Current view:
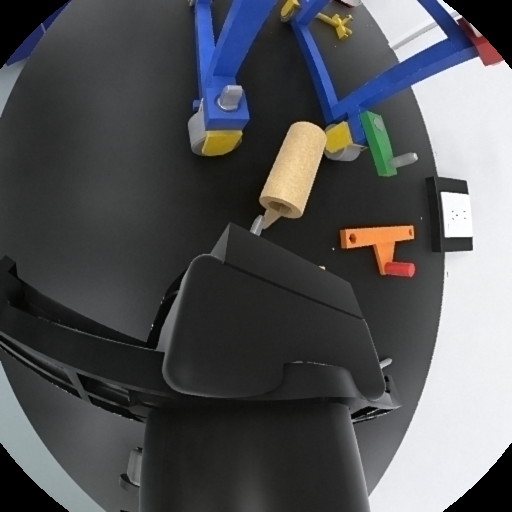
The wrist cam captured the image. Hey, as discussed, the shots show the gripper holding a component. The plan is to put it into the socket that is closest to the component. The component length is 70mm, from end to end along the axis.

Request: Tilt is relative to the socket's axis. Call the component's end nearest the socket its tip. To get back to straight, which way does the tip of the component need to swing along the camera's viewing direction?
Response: Away from the camera
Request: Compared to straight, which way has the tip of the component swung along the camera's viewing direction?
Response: Toward the camera
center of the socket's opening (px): (280, 207)
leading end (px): (262, 216)
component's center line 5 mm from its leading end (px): (258, 223)
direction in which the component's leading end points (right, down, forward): [0.41, -0.91, 0.04]
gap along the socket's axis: 9 mm
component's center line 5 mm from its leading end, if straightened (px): (259, 223)
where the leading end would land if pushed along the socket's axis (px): (267, 202)
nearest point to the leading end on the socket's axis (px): (275, 221)
